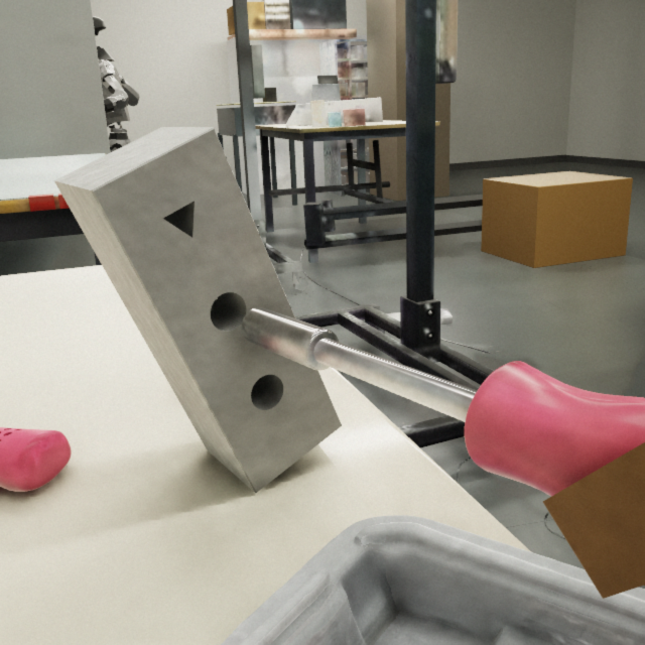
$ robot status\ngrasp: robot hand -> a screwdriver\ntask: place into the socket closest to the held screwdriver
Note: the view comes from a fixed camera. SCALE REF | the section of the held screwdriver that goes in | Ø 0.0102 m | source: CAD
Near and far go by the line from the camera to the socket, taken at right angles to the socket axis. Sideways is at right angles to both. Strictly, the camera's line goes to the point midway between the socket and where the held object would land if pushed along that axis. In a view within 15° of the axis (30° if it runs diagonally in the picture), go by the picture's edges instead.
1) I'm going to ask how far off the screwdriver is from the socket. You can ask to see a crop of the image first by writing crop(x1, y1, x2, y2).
crop(160, 220, 350, 410)
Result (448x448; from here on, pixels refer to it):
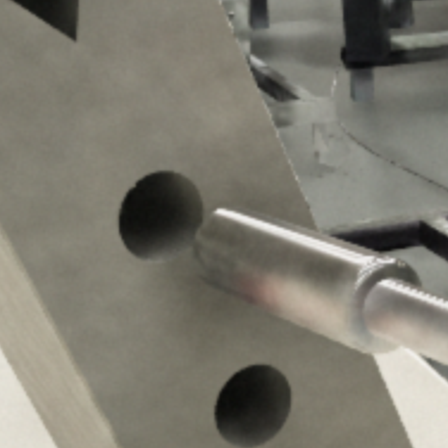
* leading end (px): (228, 248)
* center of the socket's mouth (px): (161, 217)
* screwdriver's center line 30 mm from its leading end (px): (368, 301)
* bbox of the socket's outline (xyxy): [118, 171, 203, 262]
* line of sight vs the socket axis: 30°
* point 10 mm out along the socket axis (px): (200, 236)
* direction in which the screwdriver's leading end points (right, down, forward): [-0.55, -0.18, 0.81]
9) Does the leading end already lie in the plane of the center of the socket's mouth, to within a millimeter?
no
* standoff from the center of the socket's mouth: 8.7 mm
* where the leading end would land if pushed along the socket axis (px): (193, 231)
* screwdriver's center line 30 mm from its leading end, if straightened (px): (370, 316)
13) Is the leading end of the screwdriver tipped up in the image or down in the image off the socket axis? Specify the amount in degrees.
down, 2°
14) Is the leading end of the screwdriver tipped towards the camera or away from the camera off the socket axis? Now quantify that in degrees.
away, 2°
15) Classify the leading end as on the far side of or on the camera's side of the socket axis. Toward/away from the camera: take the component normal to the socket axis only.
far side
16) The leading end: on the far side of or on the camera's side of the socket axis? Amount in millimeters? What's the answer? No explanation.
far side, 4.9 mm
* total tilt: 3°
